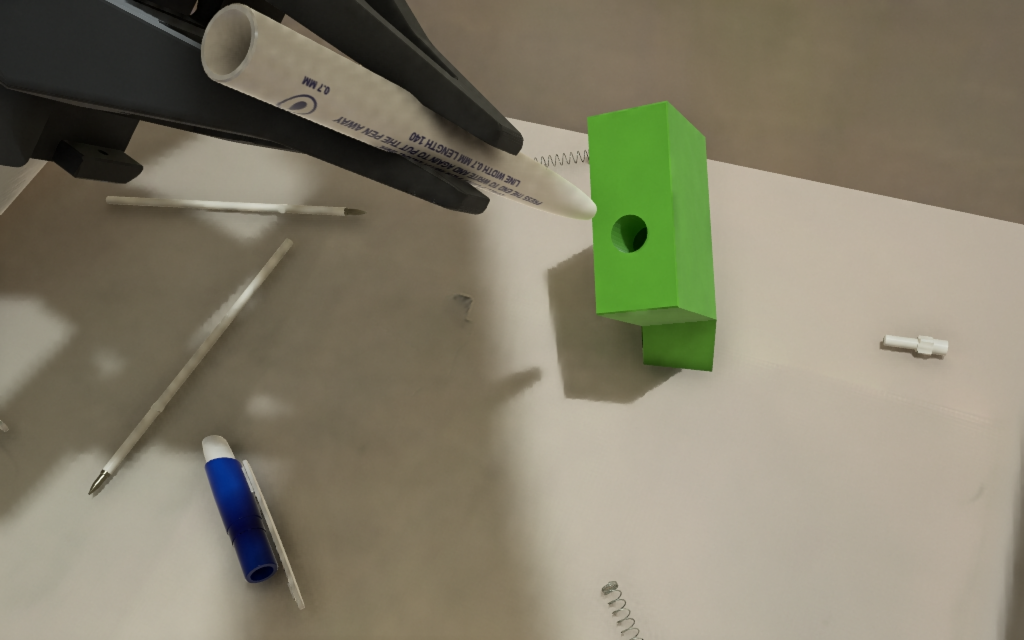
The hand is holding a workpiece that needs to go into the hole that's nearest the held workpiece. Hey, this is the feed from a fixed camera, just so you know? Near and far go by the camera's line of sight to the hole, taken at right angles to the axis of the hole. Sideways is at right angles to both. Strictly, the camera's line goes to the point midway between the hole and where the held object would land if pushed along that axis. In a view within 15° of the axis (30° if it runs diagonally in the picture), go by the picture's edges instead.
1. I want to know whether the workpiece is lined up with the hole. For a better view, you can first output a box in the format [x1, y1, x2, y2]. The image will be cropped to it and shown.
[510, 140, 670, 300]
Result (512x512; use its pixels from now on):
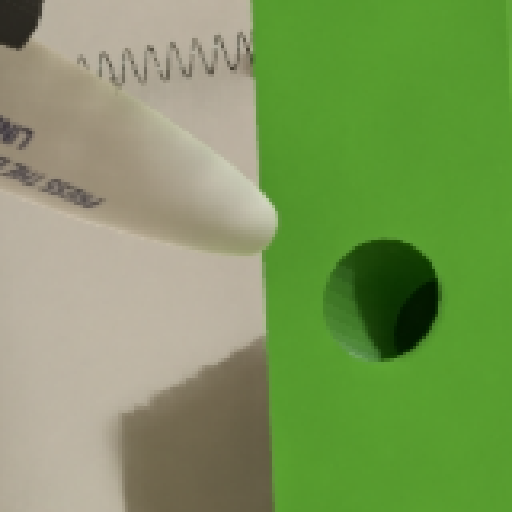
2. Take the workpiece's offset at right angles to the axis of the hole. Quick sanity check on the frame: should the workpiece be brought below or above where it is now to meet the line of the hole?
Below
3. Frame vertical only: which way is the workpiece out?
Toward the top
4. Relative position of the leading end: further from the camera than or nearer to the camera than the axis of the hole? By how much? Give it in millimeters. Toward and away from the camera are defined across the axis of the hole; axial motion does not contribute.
1.7 mm further
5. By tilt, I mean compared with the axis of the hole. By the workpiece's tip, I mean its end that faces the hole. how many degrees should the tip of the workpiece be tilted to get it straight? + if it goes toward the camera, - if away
-2.8°
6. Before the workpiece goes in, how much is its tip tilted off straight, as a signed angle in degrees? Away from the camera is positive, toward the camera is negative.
-2.8°
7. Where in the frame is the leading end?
[250, 226]
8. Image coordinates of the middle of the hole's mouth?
[381, 299]
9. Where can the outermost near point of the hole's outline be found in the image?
[433, 325]
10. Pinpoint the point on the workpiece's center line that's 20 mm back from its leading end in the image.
[117, 163]
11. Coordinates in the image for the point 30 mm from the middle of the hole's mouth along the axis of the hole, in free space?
[228, 225]
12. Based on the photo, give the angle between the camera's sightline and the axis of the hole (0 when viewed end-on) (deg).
22.9
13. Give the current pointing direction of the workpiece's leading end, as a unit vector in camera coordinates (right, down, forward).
[0.51, 0.10, 0.86]
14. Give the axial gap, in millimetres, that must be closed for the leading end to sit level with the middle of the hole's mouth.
23.2 mm
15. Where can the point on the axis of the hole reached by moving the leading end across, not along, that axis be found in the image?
[266, 243]
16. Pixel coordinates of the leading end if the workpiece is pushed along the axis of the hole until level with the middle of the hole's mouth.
[366, 283]
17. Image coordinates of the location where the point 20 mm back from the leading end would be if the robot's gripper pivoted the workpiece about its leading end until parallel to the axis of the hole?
[130, 166]
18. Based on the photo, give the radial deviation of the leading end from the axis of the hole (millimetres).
1.8
